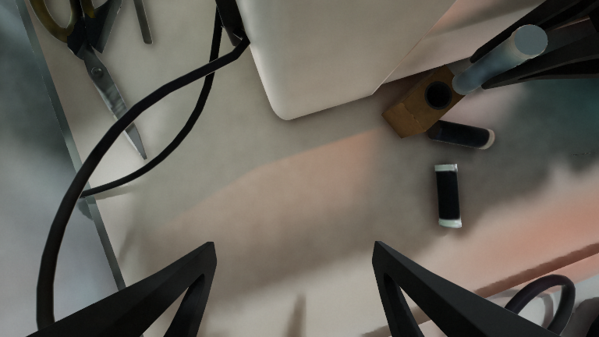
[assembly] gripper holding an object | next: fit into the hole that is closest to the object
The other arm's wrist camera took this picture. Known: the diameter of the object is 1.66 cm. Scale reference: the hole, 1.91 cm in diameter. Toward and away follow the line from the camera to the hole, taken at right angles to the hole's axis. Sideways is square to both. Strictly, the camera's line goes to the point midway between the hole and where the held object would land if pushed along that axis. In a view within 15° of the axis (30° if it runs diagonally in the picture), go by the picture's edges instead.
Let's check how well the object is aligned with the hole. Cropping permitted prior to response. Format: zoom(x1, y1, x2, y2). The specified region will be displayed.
zoom(410, 0, 590, 180)
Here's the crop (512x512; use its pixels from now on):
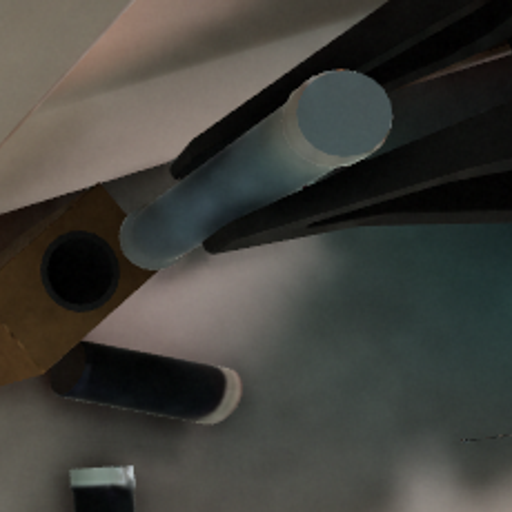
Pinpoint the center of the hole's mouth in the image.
[80, 271]
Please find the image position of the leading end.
[152, 238]
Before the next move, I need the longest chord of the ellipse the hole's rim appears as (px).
67 px
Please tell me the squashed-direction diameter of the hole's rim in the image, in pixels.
64 px
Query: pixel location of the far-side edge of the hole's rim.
[109, 256]
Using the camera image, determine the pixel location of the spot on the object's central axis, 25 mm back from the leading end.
[230, 187]
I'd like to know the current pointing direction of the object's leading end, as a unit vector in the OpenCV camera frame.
[0.07, 0.05, 1.00]
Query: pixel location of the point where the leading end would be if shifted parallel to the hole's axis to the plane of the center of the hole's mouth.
[90, 269]
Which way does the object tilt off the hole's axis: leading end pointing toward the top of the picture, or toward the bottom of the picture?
down
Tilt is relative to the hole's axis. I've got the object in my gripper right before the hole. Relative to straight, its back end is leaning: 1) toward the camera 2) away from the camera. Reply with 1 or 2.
1
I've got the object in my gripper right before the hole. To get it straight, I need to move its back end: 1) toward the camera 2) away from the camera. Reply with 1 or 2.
2
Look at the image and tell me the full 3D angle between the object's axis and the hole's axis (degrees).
7.6°
